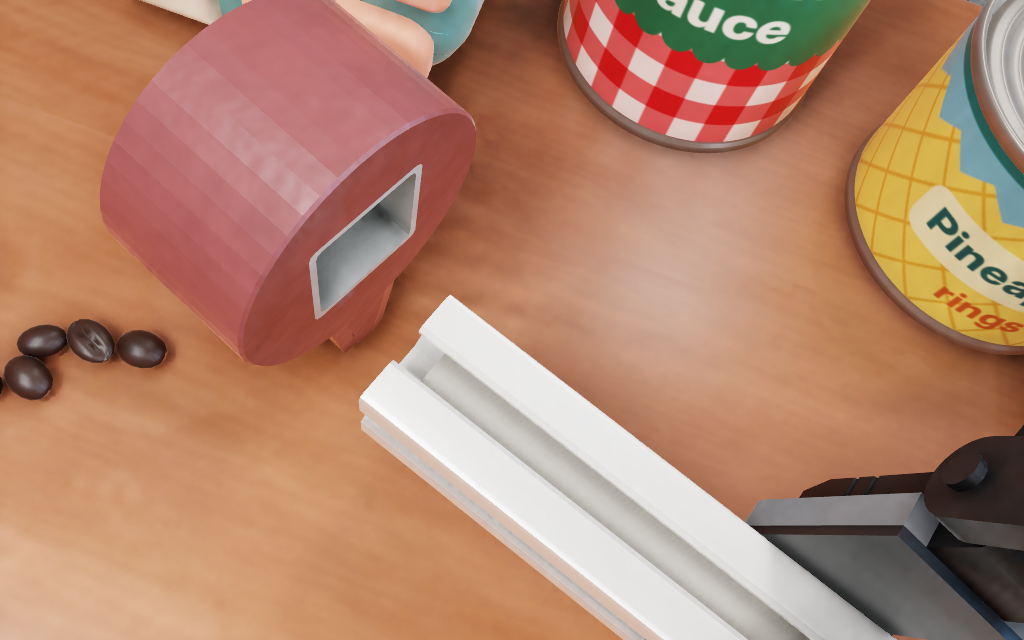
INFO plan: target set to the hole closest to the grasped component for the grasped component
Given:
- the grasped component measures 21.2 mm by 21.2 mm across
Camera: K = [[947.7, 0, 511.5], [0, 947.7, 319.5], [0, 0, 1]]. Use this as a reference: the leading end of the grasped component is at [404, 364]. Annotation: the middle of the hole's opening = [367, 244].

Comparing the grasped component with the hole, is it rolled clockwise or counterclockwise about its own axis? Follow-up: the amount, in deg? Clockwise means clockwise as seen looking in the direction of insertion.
3° counterclockwise
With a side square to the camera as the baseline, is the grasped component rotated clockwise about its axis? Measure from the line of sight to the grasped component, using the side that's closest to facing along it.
yes
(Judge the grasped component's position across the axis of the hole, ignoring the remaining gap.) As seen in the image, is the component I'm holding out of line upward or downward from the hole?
downward
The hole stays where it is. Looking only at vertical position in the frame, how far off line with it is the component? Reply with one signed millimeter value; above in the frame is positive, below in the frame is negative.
-10.4 mm
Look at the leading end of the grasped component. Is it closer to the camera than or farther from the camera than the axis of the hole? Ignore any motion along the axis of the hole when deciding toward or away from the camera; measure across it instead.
closer
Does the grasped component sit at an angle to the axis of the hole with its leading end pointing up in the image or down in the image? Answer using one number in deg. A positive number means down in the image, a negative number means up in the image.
4
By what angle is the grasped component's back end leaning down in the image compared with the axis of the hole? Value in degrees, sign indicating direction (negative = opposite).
-4
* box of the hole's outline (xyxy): [315, 170, 416, 313]
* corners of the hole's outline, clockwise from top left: [315, 257], [416, 170], [409, 234], [321, 313]
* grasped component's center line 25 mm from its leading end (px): [531, 464]
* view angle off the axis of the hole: 72°
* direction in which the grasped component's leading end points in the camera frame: [-0.79, -0.61, 0.11]
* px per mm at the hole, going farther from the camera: 1.9
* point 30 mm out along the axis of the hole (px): [497, 361]
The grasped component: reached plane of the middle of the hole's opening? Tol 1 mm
no
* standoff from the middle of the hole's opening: 20.7 mm
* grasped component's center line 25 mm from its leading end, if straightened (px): [524, 473]
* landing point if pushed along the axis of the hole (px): [310, 279]
